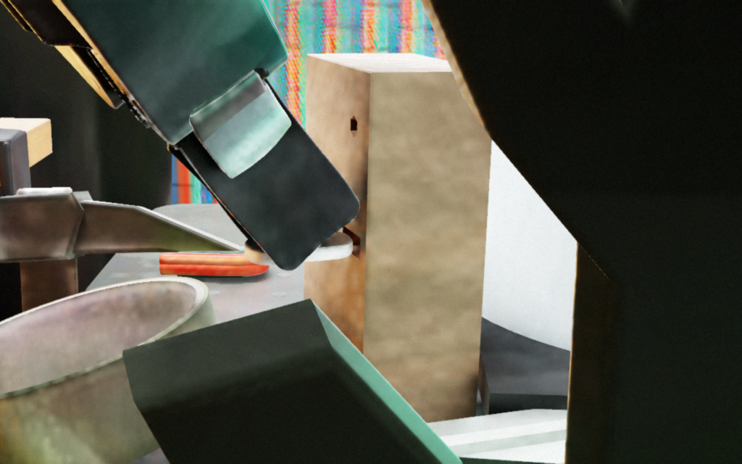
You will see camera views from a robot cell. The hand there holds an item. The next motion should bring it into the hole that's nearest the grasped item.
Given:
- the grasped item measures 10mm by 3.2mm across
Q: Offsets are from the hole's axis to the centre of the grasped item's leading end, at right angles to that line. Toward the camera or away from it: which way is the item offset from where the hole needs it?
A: Toward
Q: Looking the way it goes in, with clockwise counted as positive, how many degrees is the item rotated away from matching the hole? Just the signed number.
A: +7
